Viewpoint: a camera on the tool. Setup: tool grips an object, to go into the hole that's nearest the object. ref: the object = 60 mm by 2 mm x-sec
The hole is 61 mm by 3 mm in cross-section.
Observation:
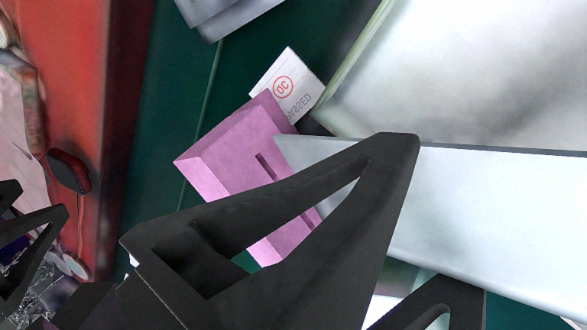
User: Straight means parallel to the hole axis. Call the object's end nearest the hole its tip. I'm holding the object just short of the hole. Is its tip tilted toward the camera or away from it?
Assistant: Toward the camera.
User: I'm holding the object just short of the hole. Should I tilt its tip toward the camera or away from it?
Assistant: Away from the camera.
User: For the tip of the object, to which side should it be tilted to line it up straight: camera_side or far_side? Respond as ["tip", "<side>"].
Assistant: ["tip", "far_side"]
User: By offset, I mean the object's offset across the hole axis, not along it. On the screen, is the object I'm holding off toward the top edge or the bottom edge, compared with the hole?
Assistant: top
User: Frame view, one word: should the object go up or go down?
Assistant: down
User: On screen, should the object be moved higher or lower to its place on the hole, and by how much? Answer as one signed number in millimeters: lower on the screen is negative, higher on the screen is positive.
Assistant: -8.1 mm
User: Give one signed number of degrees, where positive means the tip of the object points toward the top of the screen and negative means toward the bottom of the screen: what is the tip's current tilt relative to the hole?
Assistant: 8
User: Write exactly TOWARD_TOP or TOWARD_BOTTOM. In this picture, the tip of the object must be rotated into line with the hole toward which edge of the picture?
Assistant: TOWARD_BOTTOM
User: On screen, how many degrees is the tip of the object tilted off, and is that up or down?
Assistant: 8°, up
